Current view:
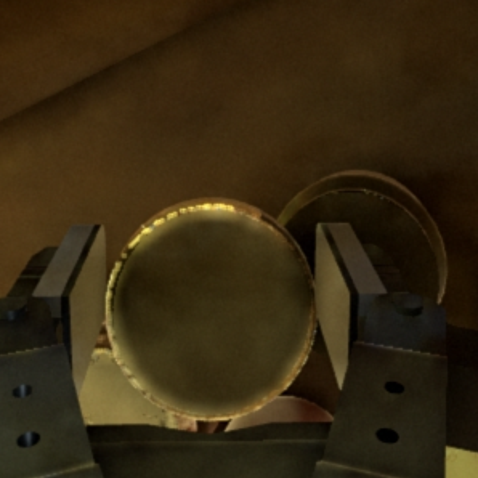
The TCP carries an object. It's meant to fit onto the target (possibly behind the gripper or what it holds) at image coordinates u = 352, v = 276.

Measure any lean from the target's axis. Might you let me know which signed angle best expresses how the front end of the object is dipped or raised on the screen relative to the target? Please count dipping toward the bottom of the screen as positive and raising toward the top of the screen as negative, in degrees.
+3°

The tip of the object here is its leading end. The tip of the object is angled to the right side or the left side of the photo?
It is angled to the left side.

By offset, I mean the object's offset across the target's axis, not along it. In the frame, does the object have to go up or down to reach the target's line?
It has to go up in the frame.

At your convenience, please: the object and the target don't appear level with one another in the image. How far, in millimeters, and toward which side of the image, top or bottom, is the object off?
Toward the bottom, 4.9 mm

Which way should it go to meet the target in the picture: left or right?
Right
